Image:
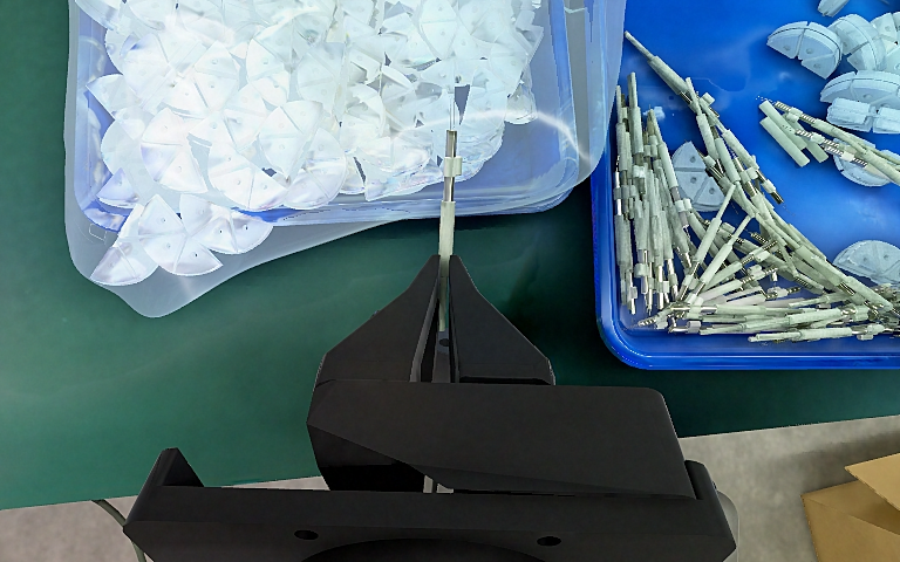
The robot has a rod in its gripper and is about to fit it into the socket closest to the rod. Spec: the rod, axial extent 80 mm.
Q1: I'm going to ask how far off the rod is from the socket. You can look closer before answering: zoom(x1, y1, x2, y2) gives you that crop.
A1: zoom(380, 250, 530, 400)
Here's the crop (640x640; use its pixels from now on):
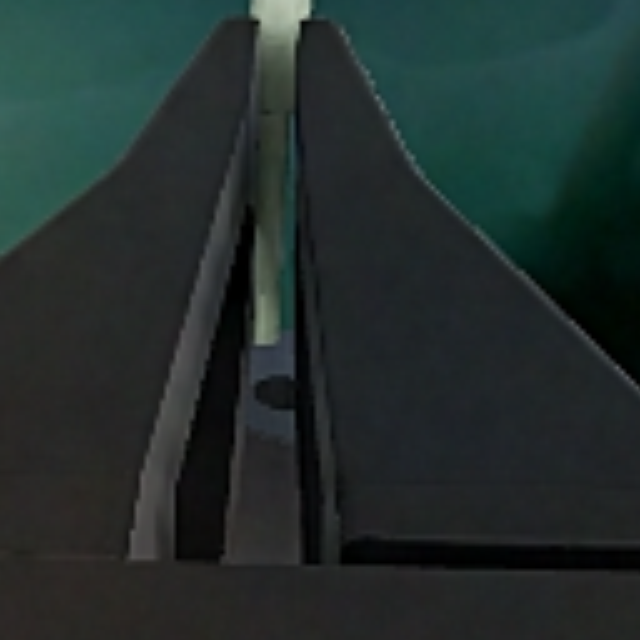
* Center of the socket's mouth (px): [283, 393]
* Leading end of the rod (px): [264, 340]
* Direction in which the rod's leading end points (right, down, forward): [-0.05, 0.94, 0.35]
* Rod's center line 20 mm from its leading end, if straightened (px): [289, 130]
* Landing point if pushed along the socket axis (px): [256, 404]
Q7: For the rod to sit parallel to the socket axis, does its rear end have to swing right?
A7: Yes
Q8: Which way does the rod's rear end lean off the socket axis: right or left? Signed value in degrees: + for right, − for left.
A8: -4
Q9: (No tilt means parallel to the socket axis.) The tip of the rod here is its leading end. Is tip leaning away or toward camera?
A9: toward
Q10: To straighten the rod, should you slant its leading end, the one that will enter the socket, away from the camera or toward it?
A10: away
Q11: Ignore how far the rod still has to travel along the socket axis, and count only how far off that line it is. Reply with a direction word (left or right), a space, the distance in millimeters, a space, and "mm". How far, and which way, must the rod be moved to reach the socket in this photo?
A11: right 2.2 mm
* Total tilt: 6°
